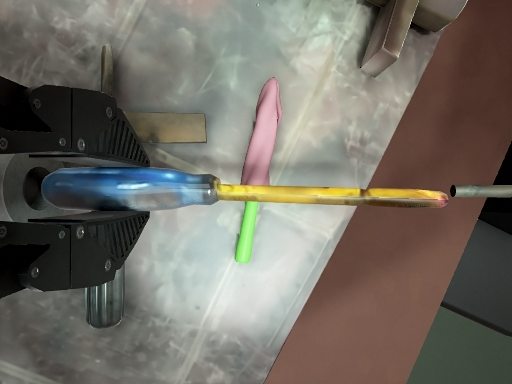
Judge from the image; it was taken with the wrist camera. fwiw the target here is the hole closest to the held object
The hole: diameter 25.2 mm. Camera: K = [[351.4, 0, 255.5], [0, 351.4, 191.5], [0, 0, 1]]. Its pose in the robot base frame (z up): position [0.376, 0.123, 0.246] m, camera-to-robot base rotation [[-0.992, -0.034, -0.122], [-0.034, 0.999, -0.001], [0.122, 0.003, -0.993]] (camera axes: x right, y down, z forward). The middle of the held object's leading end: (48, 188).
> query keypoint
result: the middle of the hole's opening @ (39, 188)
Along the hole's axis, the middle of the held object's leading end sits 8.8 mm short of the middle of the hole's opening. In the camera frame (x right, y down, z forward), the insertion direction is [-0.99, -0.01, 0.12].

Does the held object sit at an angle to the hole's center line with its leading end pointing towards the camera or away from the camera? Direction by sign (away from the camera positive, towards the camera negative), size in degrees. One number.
-2

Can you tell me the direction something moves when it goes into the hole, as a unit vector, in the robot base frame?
[0.97, 0.02, -0.24]

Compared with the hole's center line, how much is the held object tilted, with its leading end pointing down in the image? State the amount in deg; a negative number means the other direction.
0

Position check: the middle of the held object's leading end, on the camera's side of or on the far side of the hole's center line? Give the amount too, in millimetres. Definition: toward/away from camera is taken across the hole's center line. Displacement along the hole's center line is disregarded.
camera's side, 4.3 mm

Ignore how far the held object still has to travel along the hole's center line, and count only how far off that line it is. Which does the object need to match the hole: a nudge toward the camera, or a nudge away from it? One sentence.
It needs a nudge away from the camera.

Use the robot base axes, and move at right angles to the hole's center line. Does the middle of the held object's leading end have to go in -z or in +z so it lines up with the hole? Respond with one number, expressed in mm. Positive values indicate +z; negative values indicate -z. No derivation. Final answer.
-4.2

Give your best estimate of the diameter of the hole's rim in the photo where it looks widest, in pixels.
44 px

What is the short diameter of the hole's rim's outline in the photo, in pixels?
32 px

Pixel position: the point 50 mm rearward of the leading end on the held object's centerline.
(134, 189)

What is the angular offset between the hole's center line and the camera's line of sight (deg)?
51°

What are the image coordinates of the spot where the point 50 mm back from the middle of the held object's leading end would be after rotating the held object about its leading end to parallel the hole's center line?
(132, 189)

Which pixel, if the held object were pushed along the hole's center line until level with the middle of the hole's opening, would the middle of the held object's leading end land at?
(34, 188)
